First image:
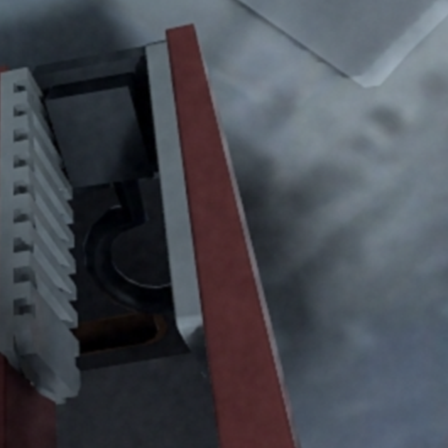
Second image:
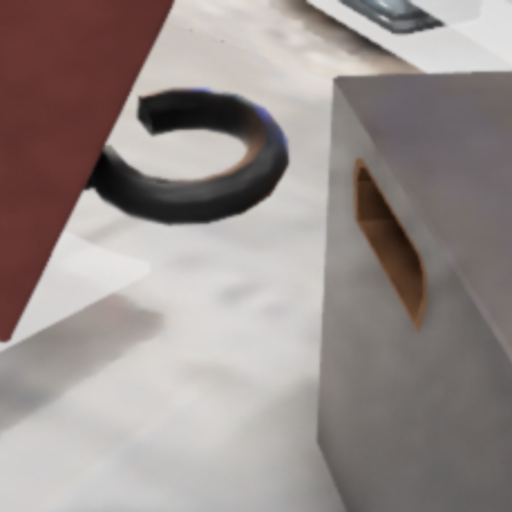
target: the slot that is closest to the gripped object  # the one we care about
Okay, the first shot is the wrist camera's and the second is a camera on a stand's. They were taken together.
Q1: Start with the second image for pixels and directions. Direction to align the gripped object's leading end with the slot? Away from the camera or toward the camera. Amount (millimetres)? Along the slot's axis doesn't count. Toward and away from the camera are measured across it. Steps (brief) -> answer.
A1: The second image: leading end at (287, 138), slot at (387, 239)
The first image: leading end at (163, 311), slot at (94, 336)
Let g be the gap along the axis, d the offset away from the second image's camera, and s the offset downward in the second image
s ≈ -10.7 mm
In the second image it looks 9.1 mm out along the axis: 0.96 g + 0.29 d + 0.01 s = 9.1
In the first image it looks 11.5 mm across the axis (right is positive): 0.98 d - 0.21 s = 11.5
Solving: g = 6.7 mm, d = 9.4 mm
Answer: Toward, 9.4 mm
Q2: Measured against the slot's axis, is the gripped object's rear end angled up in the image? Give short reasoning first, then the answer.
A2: Leading end at (287, 138)
10 mm back along its center line: (189, 153)
If it were straight, that would be at (188, 143)
The difference has a component of 10.1 px down in the image
At about 10.21 px/mm, that's 10.1 / 10.21 = 1.0 mm
Its rear end leans asin(1.0 / 10) = 6° that way, so its leading end points up in the image
Answer: No
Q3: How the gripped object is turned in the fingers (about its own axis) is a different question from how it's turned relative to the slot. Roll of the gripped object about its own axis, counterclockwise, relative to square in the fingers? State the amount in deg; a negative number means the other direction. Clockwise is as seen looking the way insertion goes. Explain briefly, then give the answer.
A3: Across its leading end, its midline runs from (286, 123) to (288, 153)
Square in the fingers, that would run from (286, 122) to (289, 155)
So it's rolled about 6° clockwise
Answer: -6
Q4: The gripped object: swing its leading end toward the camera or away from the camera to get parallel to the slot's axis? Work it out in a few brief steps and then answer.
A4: If it were straight, the gripped object would be seen about 77° from end-on
It's seen about 80° from end-on
Its rear end leans 80 - 77 = 3° away from the camera, so its leading end points toward the camera
Answer: Away
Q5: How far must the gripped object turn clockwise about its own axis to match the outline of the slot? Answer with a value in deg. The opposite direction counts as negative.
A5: -8
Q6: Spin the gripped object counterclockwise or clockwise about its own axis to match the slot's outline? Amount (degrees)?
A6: Counterclockwise, 8 deg
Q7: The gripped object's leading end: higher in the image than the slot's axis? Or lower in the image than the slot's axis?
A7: Higher
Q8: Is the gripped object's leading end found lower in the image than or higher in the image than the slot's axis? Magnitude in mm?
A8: Higher, 10.7 mm
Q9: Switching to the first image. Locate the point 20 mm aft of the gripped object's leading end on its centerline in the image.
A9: (131, 203)
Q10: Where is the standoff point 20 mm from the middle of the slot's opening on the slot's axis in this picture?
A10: (59, 245)
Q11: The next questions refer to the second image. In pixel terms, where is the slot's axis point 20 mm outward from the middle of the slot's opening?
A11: (182, 256)
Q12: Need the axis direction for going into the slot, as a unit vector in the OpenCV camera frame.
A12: [0.91, -0.13, 0.40]
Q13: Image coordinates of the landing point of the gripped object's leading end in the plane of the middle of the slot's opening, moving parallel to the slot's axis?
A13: (352, 135)
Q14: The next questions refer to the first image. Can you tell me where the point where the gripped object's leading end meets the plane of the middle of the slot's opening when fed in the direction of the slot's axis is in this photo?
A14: (174, 343)
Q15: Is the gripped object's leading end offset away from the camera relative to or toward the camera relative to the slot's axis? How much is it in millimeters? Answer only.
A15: Toward, 7.9 mm
